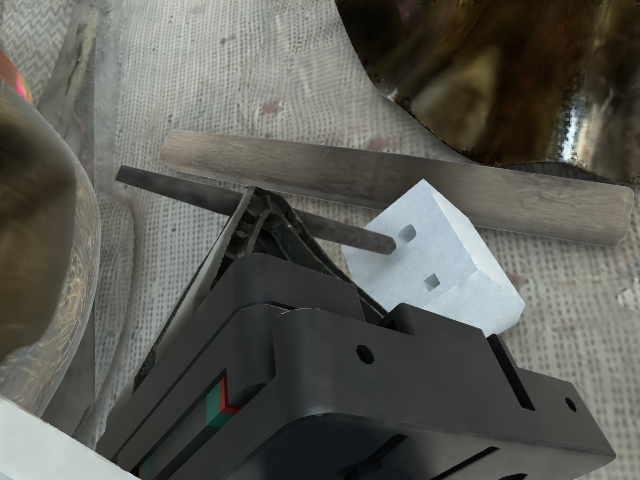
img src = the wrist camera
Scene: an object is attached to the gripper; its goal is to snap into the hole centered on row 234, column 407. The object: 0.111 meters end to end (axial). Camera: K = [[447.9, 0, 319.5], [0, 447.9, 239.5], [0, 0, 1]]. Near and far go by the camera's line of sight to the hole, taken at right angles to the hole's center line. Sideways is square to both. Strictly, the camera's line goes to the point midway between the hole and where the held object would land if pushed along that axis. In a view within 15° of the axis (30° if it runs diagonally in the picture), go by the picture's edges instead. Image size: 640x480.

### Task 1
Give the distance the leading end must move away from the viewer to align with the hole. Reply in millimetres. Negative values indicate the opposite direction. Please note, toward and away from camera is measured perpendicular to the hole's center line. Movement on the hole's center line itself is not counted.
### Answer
+5
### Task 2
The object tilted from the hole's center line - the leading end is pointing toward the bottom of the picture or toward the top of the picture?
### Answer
up
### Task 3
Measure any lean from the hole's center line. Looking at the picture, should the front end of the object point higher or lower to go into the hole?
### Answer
lower
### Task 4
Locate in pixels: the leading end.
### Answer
(390, 246)
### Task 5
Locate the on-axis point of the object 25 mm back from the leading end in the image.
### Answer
(348, 235)
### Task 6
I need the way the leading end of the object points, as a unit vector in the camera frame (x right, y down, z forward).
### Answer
[0.76, 0.19, 0.62]
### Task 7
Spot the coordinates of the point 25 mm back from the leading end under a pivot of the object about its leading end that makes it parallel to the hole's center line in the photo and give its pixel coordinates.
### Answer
(353, 222)
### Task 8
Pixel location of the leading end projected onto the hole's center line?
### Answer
(394, 225)
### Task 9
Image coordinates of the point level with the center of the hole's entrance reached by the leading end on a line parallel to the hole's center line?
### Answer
(403, 255)
